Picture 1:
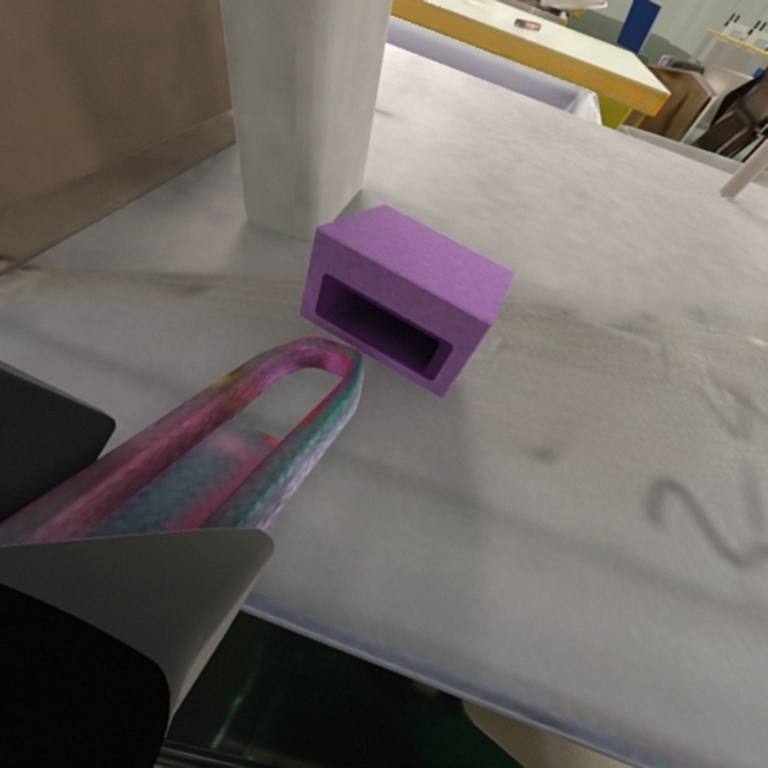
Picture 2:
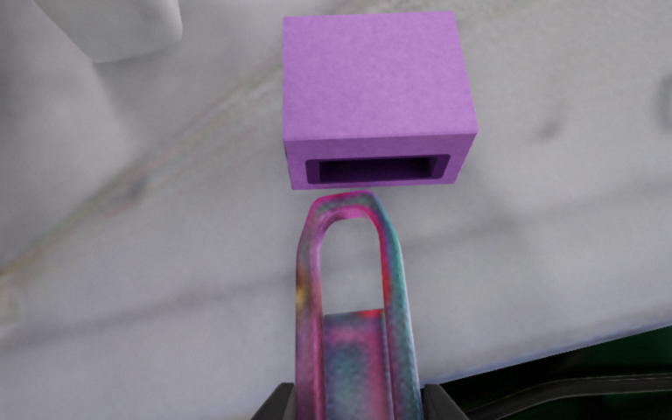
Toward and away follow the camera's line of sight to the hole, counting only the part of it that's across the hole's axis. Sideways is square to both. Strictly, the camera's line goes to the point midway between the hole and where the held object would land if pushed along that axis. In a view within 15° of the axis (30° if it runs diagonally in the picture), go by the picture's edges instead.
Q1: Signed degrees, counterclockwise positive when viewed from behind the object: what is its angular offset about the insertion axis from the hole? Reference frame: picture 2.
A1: +14.7

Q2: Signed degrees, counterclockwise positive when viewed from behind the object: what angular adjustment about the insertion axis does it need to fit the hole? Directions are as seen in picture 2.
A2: -14.7

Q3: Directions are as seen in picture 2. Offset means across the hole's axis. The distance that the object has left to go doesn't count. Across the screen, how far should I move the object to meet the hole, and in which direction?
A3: 8.5 mm to the right

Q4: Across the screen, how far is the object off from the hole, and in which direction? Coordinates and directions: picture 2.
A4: 8.5 mm to the left

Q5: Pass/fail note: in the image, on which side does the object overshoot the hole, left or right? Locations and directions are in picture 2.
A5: Left

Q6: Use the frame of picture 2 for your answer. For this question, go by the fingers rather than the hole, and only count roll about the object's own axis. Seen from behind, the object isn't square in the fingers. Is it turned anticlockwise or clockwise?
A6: anticlockwise

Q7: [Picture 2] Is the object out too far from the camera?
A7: Yes
